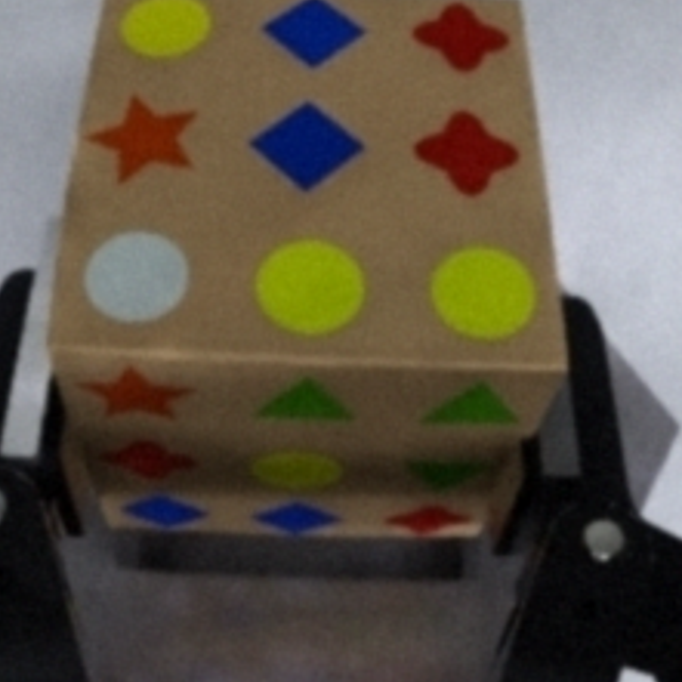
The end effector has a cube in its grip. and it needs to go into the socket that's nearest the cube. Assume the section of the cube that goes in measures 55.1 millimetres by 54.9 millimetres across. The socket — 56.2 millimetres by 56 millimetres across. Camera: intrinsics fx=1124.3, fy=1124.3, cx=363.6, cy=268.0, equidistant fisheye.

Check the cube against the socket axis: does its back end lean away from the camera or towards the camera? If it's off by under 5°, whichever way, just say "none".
towards
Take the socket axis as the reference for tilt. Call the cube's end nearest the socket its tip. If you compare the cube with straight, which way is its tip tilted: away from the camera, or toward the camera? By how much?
Away from the camera, 8 degrees
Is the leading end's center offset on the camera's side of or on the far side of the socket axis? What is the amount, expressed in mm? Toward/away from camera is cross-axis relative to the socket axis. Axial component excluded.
far side, 1 mm
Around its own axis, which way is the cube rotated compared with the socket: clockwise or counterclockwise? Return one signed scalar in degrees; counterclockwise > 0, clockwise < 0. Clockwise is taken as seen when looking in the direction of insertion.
1
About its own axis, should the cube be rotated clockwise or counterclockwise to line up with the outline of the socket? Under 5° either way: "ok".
ok
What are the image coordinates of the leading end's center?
(301, 369)
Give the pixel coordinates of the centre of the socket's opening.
(303, 419)
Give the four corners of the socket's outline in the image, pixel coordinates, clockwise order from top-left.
(152, 280), (466, 289), (485, 580), (112, 569)
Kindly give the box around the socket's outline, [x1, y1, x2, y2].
[112, 280, 485, 580]
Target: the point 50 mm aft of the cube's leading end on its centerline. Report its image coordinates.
(304, 172)
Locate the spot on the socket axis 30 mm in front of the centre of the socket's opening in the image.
(304, 306)
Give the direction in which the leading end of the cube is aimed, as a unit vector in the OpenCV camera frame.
[-0.05, 0.53, 0.85]
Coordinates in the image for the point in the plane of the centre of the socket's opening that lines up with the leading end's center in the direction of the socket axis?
(301, 416)
